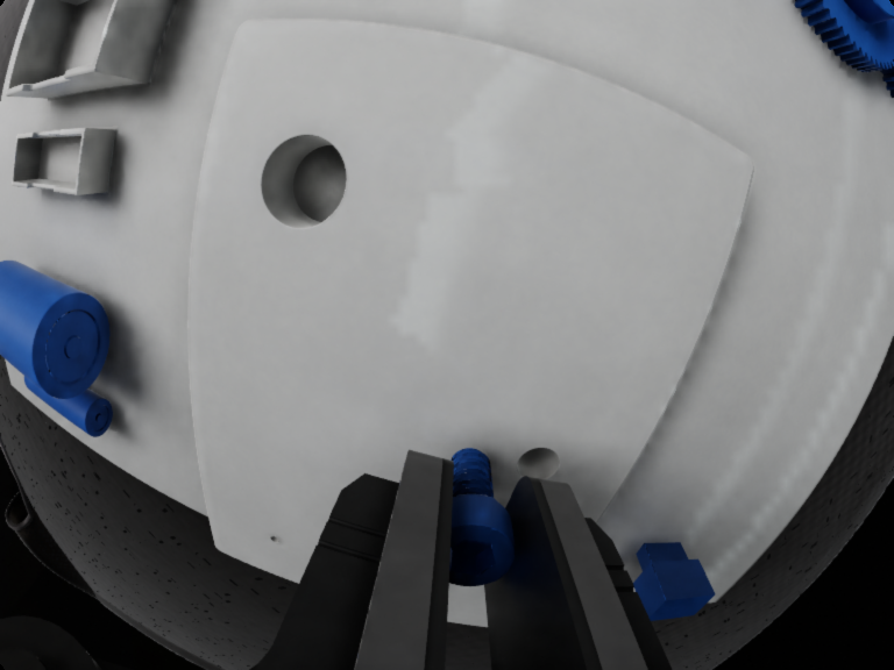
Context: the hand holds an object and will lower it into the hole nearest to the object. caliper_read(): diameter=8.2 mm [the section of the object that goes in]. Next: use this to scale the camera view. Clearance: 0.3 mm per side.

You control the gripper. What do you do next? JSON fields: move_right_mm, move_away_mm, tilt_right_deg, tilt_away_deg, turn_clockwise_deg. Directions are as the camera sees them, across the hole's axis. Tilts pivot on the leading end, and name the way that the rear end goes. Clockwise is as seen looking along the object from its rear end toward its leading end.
{"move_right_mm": 14.2, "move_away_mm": 3.9, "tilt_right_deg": -2, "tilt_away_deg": 9, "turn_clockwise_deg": 0}
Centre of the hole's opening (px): (538, 465)
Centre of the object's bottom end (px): (470, 464)
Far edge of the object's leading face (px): (472, 481)
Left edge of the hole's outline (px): (517, 467)
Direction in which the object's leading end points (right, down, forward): [0.05, -0.17, 0.98]
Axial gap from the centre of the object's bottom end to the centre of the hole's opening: 2.1 mm
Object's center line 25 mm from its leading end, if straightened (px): (467, 562)
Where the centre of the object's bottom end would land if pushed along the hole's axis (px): (470, 458)
